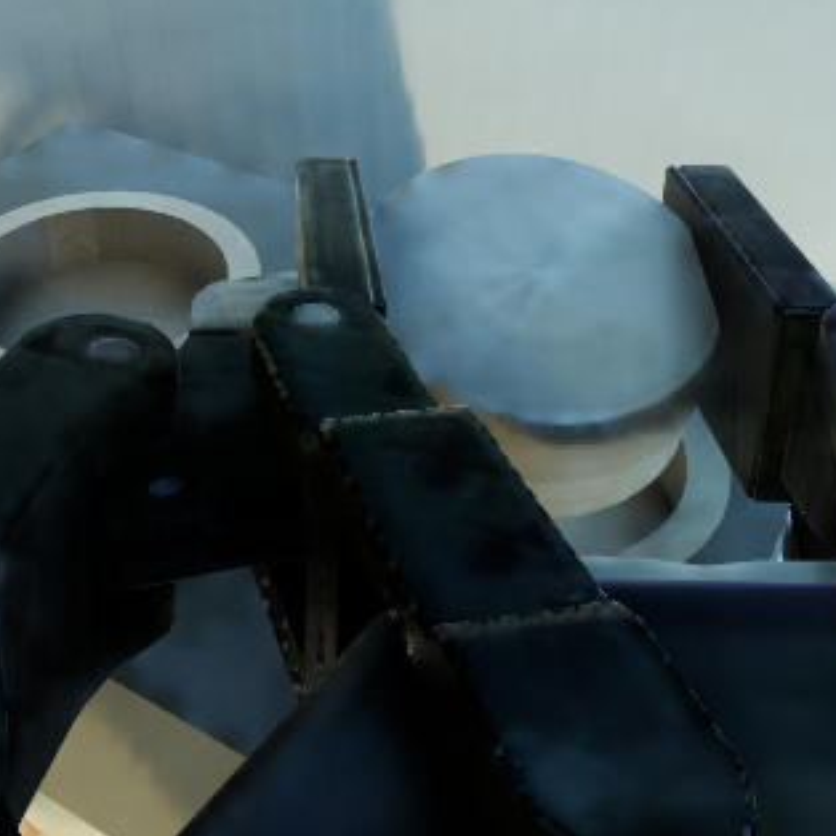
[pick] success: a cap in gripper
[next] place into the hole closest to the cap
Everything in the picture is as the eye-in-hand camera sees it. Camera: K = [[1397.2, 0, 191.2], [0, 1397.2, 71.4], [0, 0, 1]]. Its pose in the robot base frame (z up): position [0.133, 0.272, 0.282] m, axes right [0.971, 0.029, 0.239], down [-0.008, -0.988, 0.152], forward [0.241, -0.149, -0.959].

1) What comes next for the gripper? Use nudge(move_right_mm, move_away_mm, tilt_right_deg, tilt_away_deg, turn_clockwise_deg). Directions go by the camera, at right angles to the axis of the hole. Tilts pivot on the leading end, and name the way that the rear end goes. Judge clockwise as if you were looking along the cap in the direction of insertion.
nudge(0.2, 5.3, -3, 13, 0)
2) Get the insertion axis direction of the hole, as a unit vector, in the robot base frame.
[0.15, -0.95, -0.28]
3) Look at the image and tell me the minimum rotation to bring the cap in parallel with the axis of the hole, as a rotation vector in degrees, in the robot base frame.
[-13, -1, -3]
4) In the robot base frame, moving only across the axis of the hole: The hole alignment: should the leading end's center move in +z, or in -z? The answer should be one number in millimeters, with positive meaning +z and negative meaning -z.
-4
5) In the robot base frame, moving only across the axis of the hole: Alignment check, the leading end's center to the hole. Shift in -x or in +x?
+x
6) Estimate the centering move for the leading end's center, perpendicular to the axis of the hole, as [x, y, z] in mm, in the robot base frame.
[2.6, 1.7, -4.4]
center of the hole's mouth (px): [515, 440]
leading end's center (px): [518, 375]
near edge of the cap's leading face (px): [506, 515]
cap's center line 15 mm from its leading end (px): [531, 290]
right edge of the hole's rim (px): [687, 461]
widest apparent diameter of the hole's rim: 337 px
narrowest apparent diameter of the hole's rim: 220 px
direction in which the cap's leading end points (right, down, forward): [0.05, 0.77, 0.64]
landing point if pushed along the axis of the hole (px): [511, 469]
